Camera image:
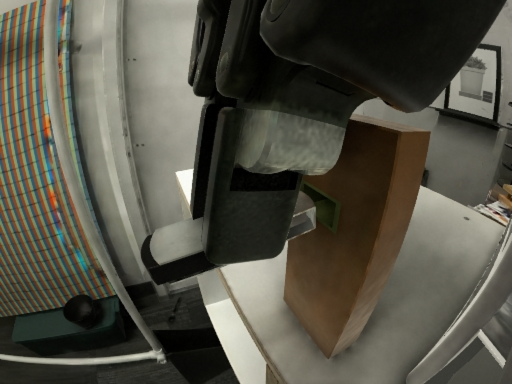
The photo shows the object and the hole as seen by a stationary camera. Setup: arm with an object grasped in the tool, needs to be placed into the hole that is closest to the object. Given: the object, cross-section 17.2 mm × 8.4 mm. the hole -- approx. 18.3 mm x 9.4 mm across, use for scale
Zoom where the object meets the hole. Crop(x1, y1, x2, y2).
crop(150, 10, 450, 310)
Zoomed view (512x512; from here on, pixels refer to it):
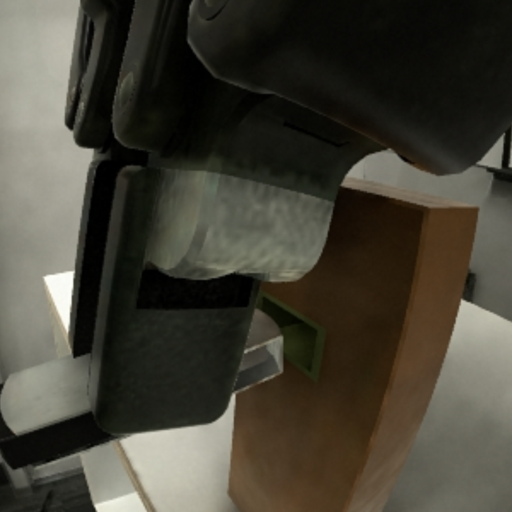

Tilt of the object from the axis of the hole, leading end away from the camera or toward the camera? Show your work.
If it were straight, the object would be seen about 57° from end-on
It's seen about 61° from end-on
Its back end leans 61 - 57 = 4° away from the camera, so its leading end points toward the camera
So: Toward

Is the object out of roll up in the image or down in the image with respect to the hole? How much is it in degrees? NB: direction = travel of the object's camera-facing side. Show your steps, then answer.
Across its leading end, its midline runs from (270, 310) to (271, 345)
Matched to the hole, that would run from (270, 310) to (271, 345)
So it's rolled about 0°
So: 0°

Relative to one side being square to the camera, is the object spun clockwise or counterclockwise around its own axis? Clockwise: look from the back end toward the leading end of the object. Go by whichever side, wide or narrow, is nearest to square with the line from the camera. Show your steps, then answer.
Across its leading end, its midline runs from (270, 310) to (271, 345)
Square to the camera, that would run from (263, 309) to (278, 347)
So it's rolled about 36° clockwise
So: Clockwise

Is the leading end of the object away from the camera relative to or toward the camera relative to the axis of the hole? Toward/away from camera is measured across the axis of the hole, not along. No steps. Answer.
Toward

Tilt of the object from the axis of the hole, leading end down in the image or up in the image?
Up

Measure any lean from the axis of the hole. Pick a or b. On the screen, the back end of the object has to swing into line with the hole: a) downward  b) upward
b

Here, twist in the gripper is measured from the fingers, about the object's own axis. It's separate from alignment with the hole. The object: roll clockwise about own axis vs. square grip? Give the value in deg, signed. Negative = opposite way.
0
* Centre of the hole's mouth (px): (285, 332)
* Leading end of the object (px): (271, 328)
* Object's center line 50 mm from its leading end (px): (22, 418)
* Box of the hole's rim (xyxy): [259, 295, 317, 372]
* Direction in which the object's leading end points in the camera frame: [0.90, -0.30, 0.31]
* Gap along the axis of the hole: 4.1 mm
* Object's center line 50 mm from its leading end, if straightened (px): (11, 389)
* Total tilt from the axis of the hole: 7°
